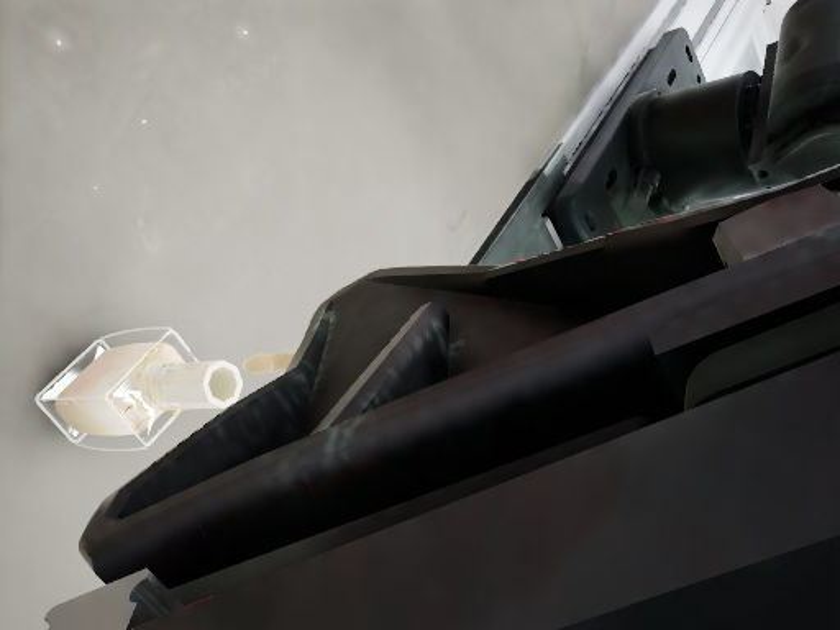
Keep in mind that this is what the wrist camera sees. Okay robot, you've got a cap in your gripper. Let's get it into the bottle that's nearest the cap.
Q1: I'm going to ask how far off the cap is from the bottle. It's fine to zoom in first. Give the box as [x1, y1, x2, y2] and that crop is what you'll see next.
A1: [40, 200, 340, 500]
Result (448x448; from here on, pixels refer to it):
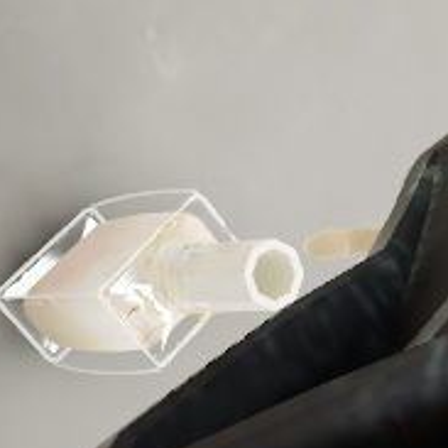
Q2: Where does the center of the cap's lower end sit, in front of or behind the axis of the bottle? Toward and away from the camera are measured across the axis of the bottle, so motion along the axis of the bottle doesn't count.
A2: In front
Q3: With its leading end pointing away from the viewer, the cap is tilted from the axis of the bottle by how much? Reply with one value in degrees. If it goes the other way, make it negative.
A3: 2
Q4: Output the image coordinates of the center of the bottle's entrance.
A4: x=274, y=274
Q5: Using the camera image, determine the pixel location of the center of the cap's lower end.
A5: x=310, y=245
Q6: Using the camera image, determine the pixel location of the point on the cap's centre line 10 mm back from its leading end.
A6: x=356, y=241
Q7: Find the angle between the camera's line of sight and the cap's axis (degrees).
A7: 36°
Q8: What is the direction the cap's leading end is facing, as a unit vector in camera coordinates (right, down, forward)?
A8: [-0.73, 0.08, 0.68]
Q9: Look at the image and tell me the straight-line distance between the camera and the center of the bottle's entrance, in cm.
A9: 20.7 cm
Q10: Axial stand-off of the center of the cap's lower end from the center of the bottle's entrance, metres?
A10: 0.0286 m
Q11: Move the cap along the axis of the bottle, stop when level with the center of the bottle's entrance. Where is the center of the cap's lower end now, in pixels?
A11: x=190, y=253
